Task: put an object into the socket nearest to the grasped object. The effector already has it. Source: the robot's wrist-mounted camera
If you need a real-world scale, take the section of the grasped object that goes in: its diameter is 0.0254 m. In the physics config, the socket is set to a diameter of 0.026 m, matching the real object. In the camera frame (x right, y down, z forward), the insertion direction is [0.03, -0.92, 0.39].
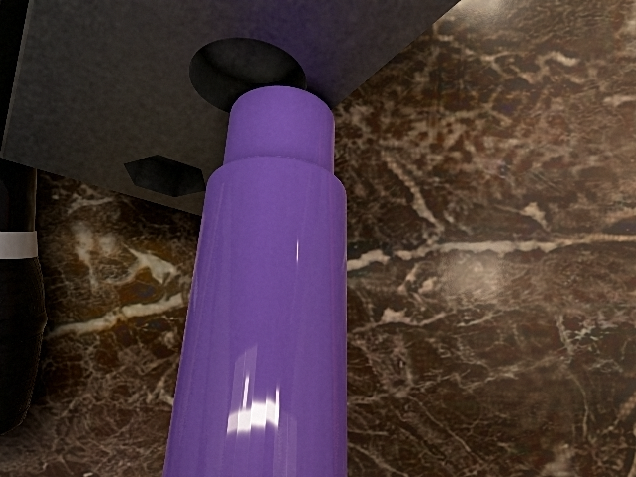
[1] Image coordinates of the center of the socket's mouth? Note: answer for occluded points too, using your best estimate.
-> (248, 81)
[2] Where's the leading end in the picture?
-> (282, 118)
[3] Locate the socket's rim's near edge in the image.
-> (250, 38)
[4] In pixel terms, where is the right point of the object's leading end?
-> (334, 124)
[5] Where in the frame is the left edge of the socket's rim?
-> (188, 74)
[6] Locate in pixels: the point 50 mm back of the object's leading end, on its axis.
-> (267, 321)
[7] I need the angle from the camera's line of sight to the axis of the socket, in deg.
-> 50°
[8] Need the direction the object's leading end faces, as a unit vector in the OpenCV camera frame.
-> [0.03, -0.92, 0.40]
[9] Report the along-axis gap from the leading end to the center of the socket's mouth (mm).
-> 1.5 mm
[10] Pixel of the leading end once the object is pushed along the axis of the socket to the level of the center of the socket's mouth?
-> (283, 113)
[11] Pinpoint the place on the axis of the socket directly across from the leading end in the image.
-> (247, 87)
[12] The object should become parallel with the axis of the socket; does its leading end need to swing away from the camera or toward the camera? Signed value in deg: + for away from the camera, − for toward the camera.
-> 0
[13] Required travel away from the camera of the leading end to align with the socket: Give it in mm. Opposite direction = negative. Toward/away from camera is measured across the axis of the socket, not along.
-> -9.8
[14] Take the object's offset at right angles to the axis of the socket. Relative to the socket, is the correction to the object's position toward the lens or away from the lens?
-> Toward the lens
